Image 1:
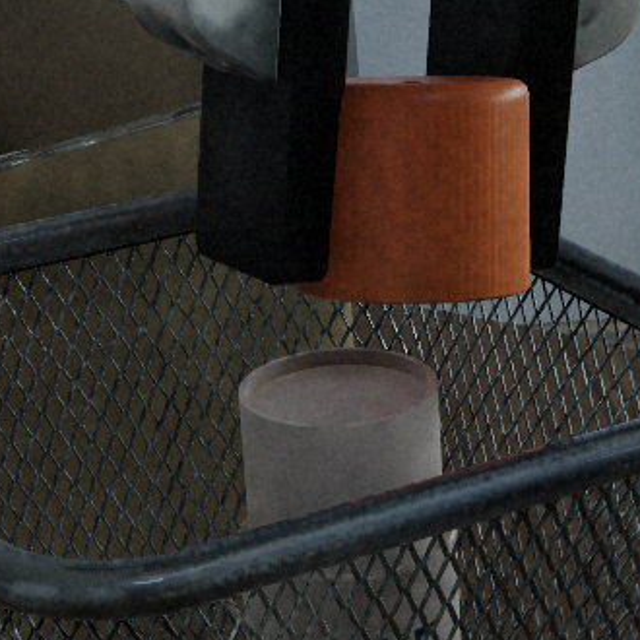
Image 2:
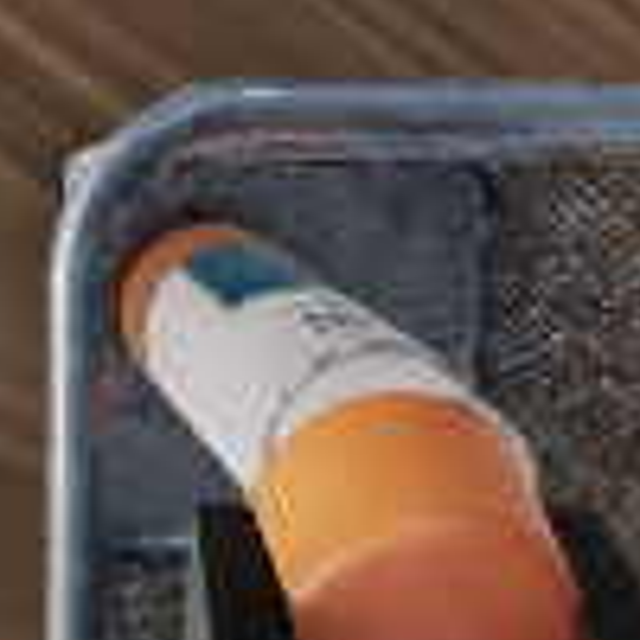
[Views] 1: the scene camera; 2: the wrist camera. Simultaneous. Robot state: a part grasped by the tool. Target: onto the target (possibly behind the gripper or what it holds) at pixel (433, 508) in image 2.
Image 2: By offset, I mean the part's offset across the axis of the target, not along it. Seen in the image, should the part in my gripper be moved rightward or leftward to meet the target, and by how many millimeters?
Rightward, 9.2 mm
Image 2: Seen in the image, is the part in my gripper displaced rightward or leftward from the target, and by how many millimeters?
Leftward, 9.2 mm
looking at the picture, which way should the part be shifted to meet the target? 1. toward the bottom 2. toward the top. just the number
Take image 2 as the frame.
1
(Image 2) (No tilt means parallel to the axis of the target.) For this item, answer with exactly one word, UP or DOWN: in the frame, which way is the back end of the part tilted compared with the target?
DOWN
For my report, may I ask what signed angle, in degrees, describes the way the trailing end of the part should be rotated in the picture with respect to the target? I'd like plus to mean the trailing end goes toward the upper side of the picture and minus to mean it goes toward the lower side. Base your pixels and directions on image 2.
+10.5°
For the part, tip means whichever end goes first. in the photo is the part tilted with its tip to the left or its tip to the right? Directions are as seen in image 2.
right
